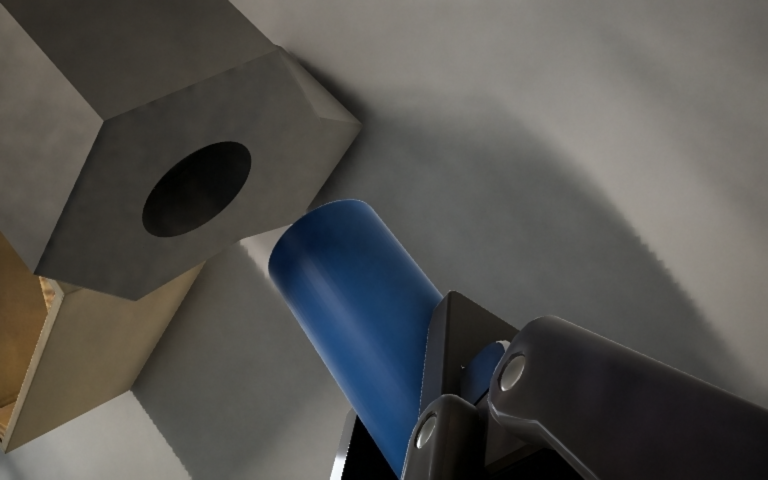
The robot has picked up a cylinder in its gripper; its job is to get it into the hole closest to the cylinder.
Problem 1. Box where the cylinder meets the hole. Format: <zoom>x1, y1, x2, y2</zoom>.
<zoom>40, 0, 500, 460</zoom>
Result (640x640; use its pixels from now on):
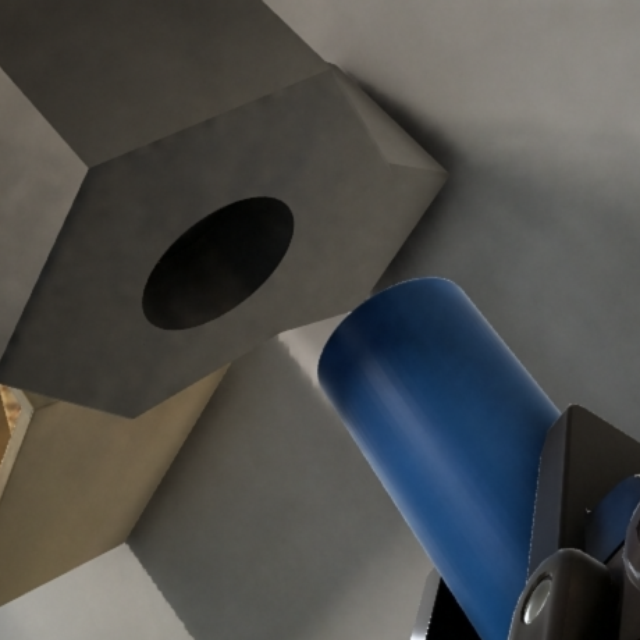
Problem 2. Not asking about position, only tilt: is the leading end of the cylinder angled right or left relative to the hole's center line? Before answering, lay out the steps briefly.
Leading end at (391, 337)
30 mm back along its center line: (488, 473)
If it were straight, that would be at (513, 466)
The difference has a component of 23.4 px left
At about 6.41 px/mm, that's 23.4 / 6.41 = 3.7 mm
Its tail end leans asin(3.7 / 30) = 7° that way, so its leading end points right
Answer: Right
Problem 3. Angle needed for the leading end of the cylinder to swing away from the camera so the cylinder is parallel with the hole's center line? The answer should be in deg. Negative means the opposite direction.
-12
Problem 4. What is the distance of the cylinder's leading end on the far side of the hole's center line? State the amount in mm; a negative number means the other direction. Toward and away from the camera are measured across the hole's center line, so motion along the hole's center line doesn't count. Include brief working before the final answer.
Leading end at (391, 337), hole at (222, 265)
Gap along the axis ≈ 29.5 mm
Pushed straight in, it lands at (284, 223)
Its miss has a component of 9.0 px away from the camera
Scale that way ≈ 2.87 px/mm
Offset = 9.0 / 2.87 = 3.1 mm
Answer: 3.1
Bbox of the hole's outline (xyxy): [142, 196, 294, 330]
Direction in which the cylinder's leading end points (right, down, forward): [-0.54, -0.69, 0.48]
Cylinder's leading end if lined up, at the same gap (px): (329, 385)
